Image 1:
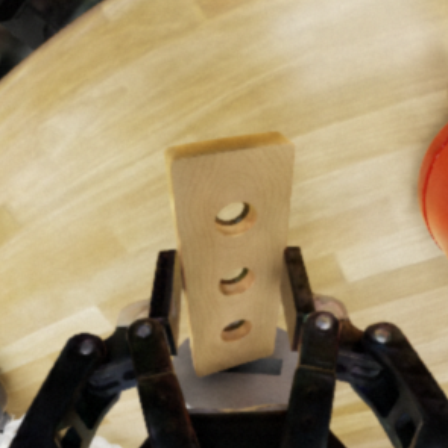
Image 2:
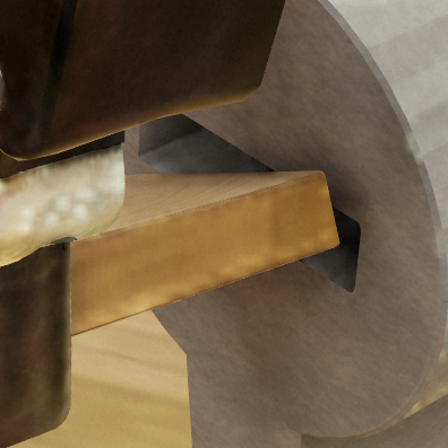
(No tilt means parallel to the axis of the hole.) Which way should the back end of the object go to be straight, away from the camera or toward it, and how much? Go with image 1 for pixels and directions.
Away from the camera, 8 degrees.

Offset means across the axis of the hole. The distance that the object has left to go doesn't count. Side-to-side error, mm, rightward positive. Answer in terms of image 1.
-3.1 mm

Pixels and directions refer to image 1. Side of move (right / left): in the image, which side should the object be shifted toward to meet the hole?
Right

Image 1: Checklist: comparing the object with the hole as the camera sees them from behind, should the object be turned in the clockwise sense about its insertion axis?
Yes

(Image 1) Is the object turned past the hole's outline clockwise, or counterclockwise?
counterclockwise

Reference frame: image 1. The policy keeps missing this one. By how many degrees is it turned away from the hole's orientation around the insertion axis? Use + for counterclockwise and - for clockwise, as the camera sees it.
27°
